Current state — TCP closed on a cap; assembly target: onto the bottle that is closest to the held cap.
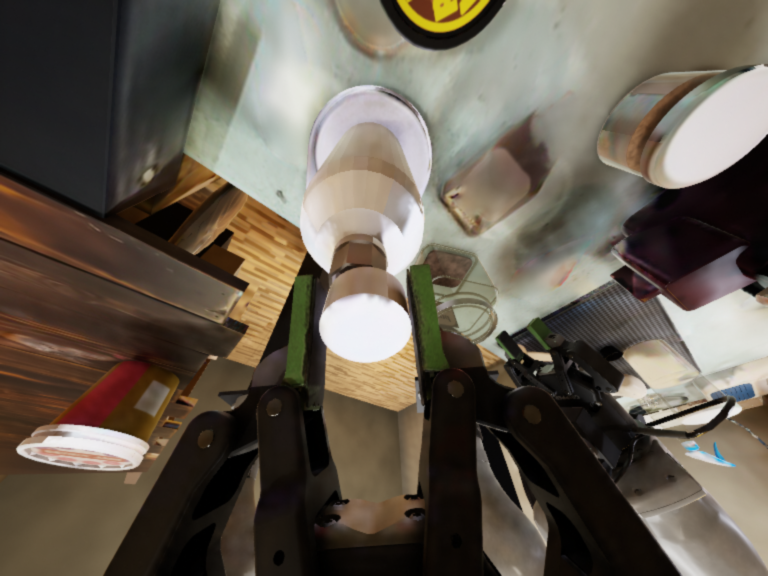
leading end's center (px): x=367, y=301
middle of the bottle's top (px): x=357, y=286
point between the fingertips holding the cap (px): x=365, y=283
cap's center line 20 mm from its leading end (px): x=365, y=334
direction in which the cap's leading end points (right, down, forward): [-0.03, -0.54, 0.84]
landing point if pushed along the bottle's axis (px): x=367, y=286
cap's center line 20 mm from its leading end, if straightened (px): x=365, y=339
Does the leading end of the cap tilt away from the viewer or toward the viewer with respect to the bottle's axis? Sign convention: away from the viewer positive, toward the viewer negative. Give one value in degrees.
8
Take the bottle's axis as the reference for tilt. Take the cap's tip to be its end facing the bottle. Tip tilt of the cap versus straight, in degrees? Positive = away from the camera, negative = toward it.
+8°
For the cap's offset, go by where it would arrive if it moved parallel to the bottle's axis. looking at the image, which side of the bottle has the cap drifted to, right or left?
right
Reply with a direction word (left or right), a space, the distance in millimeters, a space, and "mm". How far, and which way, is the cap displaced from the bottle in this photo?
right 5 mm
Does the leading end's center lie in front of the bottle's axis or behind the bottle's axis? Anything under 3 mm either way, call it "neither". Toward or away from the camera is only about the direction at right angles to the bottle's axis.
neither
